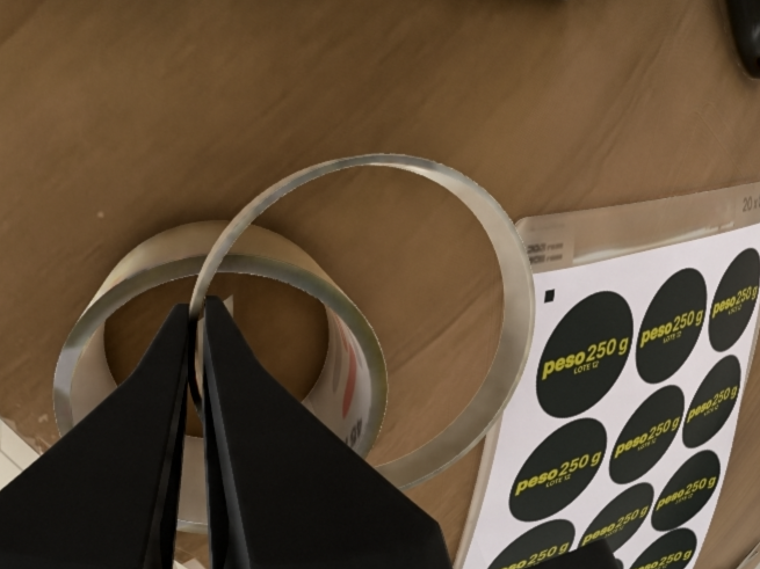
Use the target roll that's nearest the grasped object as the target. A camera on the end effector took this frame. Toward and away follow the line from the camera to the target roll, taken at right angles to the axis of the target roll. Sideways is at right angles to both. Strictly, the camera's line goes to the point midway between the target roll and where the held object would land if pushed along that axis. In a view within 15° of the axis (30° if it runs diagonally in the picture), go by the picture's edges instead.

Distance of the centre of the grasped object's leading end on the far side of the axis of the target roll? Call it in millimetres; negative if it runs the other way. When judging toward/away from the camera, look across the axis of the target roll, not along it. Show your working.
Leading end at [363, 330], target roll at [222, 415]
Gap along the axis ≈ 5.5 mm
Pushed straight on, it lands at [357, 323]
Its miss has a component of 39.6 px to the near side
Scale that way ≈ 3.36 px/mm
Offset = 39.6 / 3.36 = 11.8 mm
Final answer: -11.8

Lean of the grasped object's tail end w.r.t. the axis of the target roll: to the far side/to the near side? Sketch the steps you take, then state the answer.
Leading end at [363, 330]
10 mm back along its center line: [376, 342]
If it were straight, that would be at [376, 345]
The difference has a component of 2.9 px to the near side
At about 3.79 px/mm, that's 2.9 / 3.79 = 0.8 mm
Its tail end leans asin(0.8 / 10) = 5° that way, so its leading end points to the far side
Final answer: near side

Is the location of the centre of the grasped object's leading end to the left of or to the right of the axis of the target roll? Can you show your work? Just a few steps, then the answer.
Leading end at [363, 330], target roll at [222, 415]
Gap along the axis ≈ 5.5 mm
Pushed straight on, it lands at [357, 323]
Its miss has a component of 160.0 px right
Scale that way ≈ 3.95 px/mm
Offset = 160.0 / 3.95 = 40.5 mm
Final answer: right

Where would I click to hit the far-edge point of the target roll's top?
[273, 527]

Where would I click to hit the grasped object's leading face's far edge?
[404, 461]

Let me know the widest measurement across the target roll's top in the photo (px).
336 px

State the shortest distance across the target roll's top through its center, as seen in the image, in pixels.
281 px
